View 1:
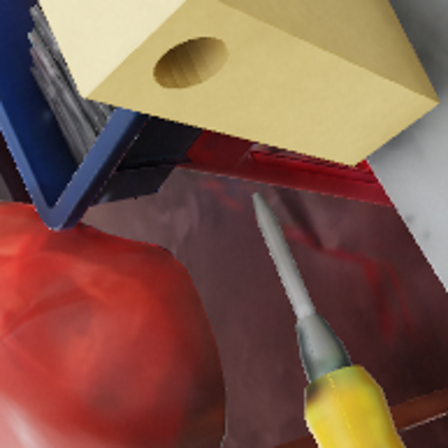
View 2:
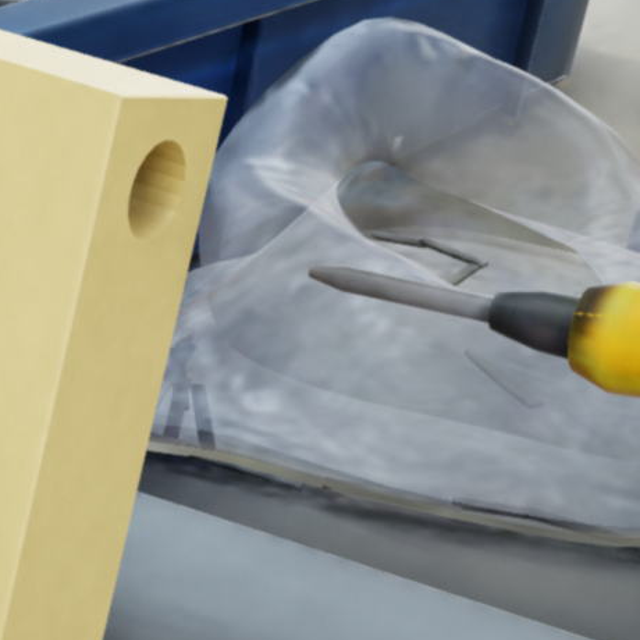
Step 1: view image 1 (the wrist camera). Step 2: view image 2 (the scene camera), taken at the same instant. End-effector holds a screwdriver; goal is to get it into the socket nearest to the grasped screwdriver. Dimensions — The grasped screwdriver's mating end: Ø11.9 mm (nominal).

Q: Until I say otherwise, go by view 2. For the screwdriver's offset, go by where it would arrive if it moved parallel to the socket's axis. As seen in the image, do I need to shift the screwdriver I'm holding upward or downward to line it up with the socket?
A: upward

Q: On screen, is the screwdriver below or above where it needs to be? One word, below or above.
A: below

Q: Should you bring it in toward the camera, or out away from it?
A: Out away from it

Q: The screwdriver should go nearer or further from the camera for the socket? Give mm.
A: Further, 0.7 mm.

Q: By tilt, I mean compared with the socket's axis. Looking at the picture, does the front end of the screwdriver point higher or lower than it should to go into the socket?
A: lower
